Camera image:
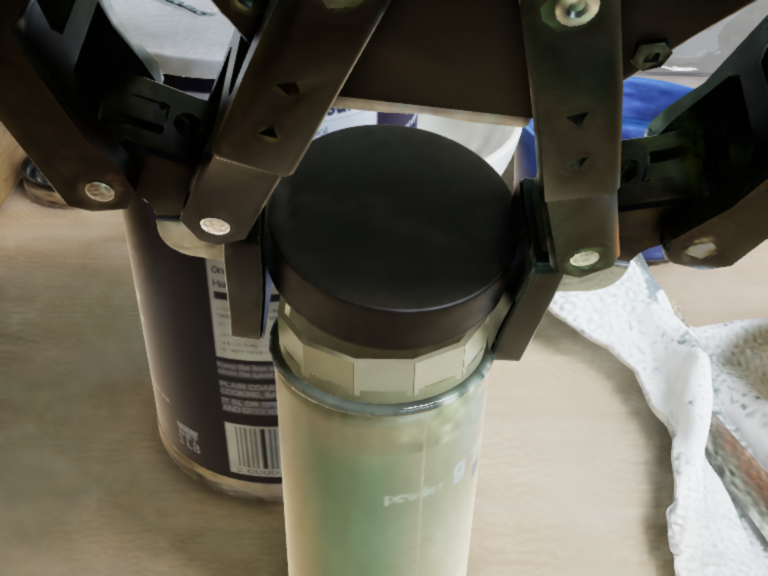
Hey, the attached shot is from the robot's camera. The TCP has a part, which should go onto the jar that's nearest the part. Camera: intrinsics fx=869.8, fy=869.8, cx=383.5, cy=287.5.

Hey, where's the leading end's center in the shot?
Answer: (388, 249)

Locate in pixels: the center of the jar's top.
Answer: (382, 298)

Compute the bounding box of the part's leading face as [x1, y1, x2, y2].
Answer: [264, 163, 509, 351]

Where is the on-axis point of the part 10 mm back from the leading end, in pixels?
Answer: (394, 215)

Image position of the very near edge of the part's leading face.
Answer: (382, 350)

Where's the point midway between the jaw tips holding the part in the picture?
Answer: (376, 317)

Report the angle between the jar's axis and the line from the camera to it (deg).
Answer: 55

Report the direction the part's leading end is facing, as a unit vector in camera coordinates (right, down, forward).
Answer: [-0.11, 0.62, 0.78]

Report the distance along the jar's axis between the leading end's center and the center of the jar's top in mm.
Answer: 10 mm

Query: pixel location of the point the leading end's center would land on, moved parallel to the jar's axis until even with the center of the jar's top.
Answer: (387, 291)

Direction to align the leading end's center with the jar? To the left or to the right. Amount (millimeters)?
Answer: 1 mm left

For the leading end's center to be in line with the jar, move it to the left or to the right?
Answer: Left

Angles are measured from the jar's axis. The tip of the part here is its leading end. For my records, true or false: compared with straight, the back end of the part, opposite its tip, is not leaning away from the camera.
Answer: True

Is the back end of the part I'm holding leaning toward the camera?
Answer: Yes.

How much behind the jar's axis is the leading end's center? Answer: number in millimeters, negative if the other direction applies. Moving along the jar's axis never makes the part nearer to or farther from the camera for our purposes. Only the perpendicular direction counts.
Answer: 3

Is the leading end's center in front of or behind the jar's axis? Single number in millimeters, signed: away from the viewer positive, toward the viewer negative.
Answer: 3

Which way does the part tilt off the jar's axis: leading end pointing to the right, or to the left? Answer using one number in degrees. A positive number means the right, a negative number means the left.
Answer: -5

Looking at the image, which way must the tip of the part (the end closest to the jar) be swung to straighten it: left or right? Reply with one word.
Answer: right

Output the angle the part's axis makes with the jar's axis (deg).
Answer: 18
